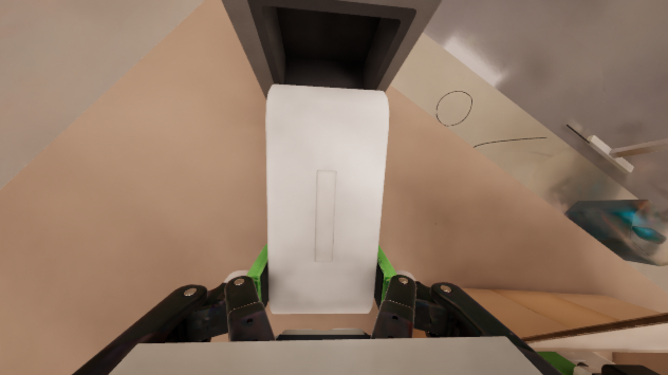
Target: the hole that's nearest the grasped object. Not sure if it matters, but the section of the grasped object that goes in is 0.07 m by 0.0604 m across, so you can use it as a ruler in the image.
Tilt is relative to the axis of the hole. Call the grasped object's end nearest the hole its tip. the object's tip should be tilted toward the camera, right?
no
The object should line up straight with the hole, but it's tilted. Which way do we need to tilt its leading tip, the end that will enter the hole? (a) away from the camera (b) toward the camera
a
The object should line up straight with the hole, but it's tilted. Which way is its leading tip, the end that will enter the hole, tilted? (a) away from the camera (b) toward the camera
b
